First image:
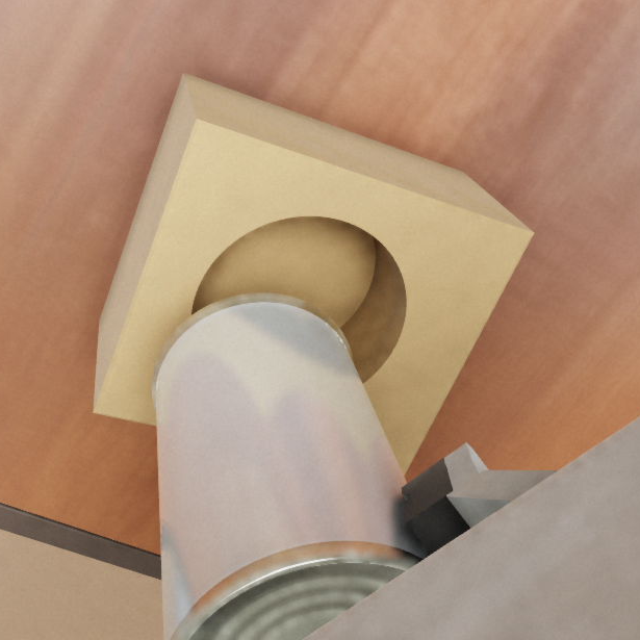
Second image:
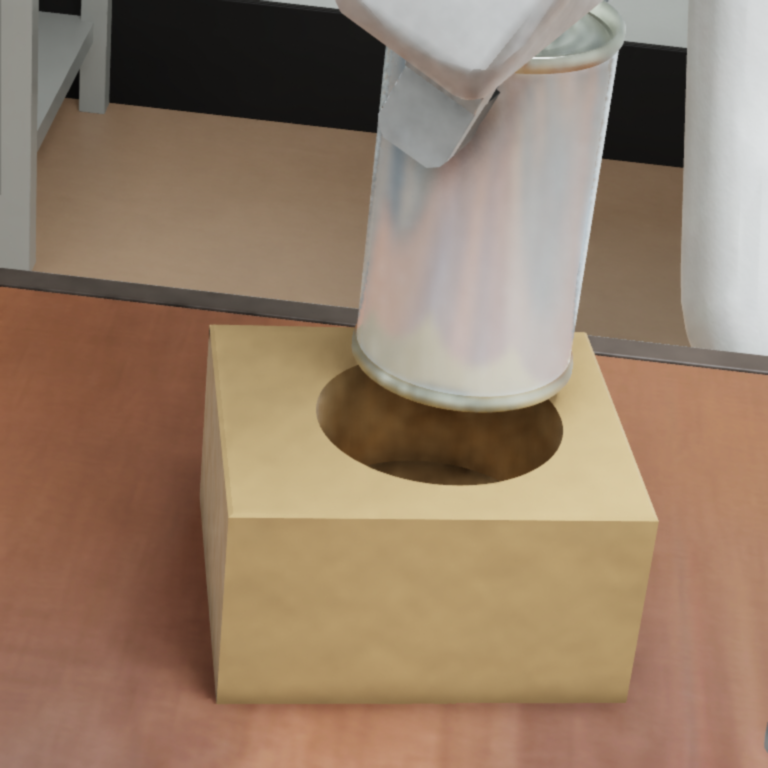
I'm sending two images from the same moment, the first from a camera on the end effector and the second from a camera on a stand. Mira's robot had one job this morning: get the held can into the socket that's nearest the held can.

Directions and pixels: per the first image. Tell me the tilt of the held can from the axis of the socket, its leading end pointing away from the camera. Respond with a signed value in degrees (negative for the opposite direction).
0
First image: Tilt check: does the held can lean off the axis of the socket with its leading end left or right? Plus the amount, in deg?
right, 1°
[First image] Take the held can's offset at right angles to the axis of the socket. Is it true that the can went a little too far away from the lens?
Yes
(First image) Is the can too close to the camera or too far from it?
Too far
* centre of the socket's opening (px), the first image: (301, 318)
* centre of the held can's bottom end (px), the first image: (254, 381)
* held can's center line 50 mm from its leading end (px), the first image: (285, 514)
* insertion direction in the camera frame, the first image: [-0.18, -0.42, 0.89]
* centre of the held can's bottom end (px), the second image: (461, 356)
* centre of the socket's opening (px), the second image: (439, 417)
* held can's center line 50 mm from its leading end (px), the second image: (486, 168)
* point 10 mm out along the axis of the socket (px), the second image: (444, 380)
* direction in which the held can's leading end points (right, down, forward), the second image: [-0.10, 0.86, 0.50]
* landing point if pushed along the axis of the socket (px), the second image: (459, 377)
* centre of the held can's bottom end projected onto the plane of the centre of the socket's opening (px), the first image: (251, 369)
